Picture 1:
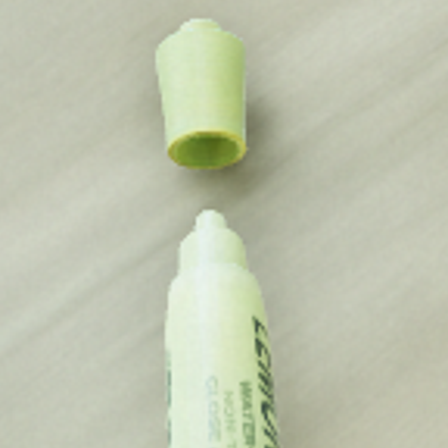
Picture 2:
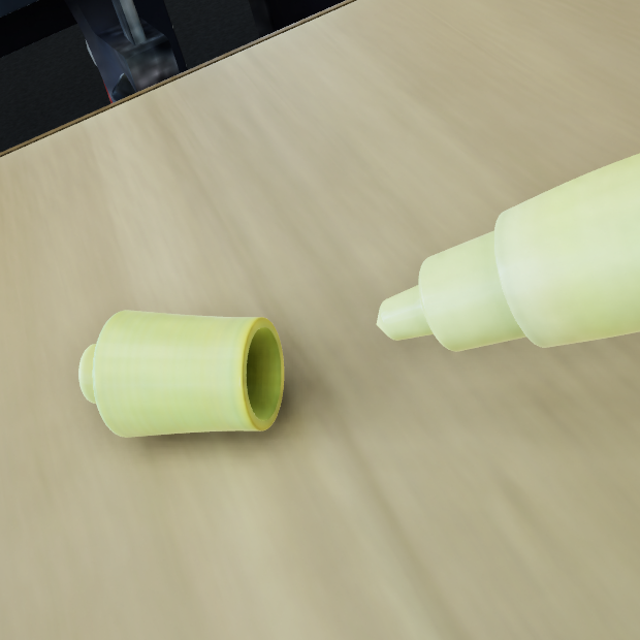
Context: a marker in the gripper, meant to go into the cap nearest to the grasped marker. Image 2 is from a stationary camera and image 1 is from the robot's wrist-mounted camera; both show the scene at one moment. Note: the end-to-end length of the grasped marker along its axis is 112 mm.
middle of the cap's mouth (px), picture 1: (207, 151)
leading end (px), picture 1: (209, 212)
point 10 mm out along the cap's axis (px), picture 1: (209, 197)
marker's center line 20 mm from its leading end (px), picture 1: (214, 295)
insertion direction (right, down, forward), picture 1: [-0.07, -0.95, 0.30]
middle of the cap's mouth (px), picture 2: (264, 374)
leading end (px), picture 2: (376, 324)
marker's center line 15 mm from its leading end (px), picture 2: (490, 289)
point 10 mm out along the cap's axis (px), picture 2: (334, 374)
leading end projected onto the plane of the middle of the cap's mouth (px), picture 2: (247, 327)
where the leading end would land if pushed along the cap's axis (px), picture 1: (204, 129)
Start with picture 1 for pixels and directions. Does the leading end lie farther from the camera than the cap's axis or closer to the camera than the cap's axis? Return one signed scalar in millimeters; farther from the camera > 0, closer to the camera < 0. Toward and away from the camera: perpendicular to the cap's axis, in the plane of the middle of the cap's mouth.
-8.7
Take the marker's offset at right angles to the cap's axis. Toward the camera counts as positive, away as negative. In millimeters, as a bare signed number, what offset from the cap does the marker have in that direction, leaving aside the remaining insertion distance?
8.7
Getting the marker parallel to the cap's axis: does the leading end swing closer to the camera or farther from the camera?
closer
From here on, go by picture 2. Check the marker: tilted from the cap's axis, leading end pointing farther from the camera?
yes
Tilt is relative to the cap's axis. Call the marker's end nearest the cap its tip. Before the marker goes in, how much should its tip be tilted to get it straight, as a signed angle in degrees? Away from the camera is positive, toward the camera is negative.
-13°
